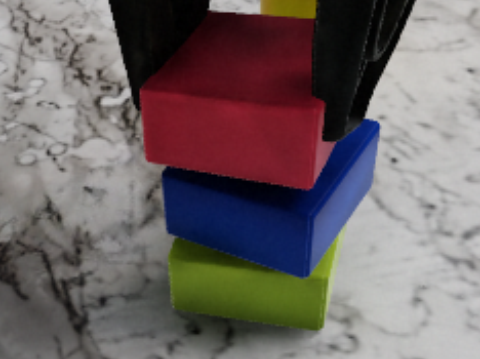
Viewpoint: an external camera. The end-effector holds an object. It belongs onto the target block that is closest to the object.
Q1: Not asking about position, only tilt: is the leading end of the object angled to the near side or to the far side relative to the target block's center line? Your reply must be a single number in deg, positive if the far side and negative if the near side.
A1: -3
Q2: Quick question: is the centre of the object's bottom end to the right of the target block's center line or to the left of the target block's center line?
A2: Left
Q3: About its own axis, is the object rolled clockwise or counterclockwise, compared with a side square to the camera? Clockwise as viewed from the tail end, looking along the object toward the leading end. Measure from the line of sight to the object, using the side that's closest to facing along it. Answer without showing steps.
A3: Clockwise
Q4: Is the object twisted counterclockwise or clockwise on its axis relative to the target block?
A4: Counterclockwise
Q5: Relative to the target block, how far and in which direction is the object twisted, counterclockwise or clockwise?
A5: It's twisted 8° counterclockwise.
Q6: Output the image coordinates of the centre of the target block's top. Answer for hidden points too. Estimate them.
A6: (269, 146)
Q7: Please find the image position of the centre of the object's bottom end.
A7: (252, 131)
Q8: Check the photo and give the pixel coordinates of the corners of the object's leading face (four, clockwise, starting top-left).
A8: (203, 80), (360, 99), (311, 192), (143, 163)
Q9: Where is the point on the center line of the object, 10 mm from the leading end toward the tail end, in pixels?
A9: (253, 82)
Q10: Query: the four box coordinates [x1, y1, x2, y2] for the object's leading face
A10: [143, 80, 360, 192]
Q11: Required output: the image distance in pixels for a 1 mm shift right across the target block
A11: 5.7
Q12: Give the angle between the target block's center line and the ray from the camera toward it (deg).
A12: 52
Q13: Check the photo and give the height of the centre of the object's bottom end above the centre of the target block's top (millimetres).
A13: 3
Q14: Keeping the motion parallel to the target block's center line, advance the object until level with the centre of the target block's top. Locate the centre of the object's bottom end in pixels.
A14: (252, 143)
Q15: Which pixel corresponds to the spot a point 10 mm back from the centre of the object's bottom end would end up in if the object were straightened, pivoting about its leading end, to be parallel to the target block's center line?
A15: (253, 84)
